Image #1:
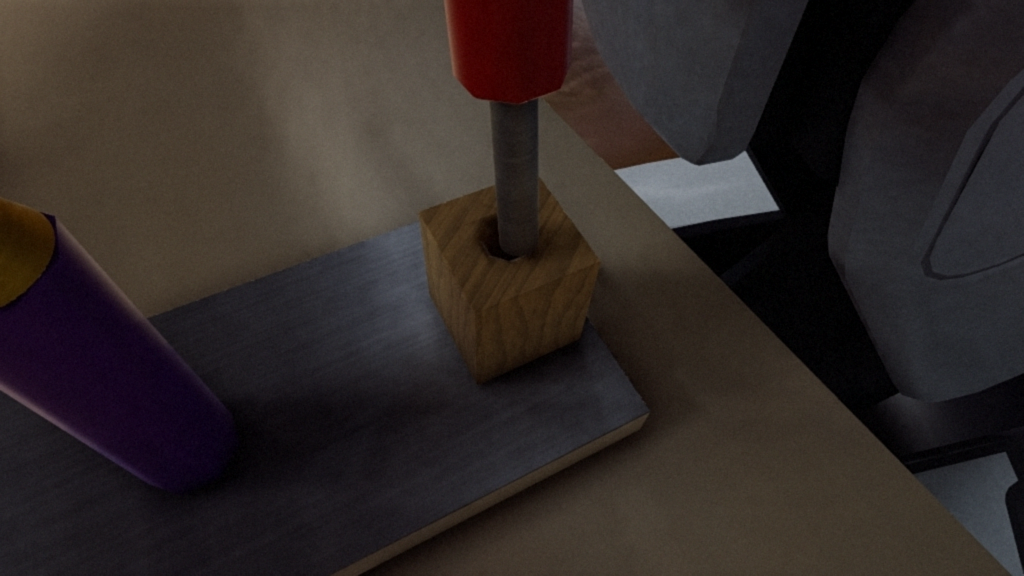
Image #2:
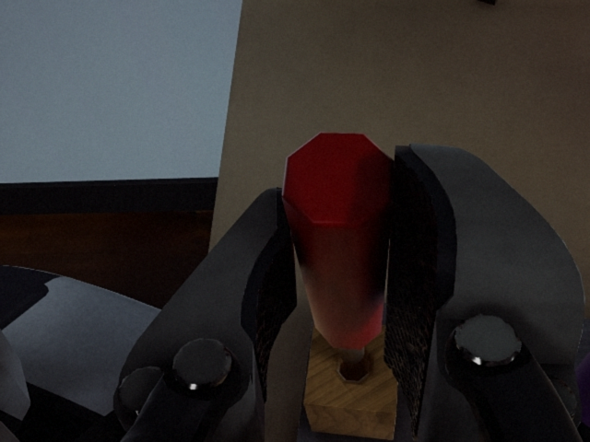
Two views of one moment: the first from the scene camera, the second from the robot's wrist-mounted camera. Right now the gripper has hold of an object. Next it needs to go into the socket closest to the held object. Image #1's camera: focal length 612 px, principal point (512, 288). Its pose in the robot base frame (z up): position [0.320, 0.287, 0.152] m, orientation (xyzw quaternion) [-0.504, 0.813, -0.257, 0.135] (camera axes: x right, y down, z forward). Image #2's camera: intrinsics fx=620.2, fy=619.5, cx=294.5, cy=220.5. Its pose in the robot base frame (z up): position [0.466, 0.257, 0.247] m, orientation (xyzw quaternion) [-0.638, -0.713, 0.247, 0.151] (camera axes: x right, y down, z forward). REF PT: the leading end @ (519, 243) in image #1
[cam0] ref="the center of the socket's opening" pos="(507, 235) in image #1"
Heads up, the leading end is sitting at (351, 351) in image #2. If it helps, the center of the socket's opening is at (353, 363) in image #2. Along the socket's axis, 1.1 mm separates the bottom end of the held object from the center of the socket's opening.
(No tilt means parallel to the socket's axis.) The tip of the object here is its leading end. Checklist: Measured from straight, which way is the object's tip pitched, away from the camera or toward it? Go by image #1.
The tip is pitched 6° toward the camera.
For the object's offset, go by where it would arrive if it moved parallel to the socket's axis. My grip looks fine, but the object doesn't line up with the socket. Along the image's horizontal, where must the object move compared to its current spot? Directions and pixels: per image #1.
To the left of it.
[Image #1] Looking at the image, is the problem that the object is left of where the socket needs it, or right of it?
It's right of it.
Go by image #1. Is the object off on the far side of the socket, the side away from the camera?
No
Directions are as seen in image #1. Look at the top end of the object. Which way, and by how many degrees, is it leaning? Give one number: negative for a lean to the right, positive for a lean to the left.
+5°
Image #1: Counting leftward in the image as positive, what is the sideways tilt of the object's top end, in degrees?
5°
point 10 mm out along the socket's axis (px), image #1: (509, 205)
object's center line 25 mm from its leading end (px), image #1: (515, 148)
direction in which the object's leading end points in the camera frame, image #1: [0.04, 0.64, 0.77]
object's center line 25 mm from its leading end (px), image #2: (350, 332)
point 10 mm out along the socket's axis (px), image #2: (352, 352)
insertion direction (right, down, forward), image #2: [0.10, 0.54, 0.83]
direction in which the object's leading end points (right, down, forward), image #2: [0.10, 0.43, 0.90]
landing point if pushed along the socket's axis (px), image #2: (351, 353)
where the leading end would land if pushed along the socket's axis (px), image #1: (519, 246)
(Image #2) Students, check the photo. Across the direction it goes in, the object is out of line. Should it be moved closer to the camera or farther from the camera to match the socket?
Closer
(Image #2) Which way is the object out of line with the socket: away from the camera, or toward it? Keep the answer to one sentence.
It is out of line away from the camera.
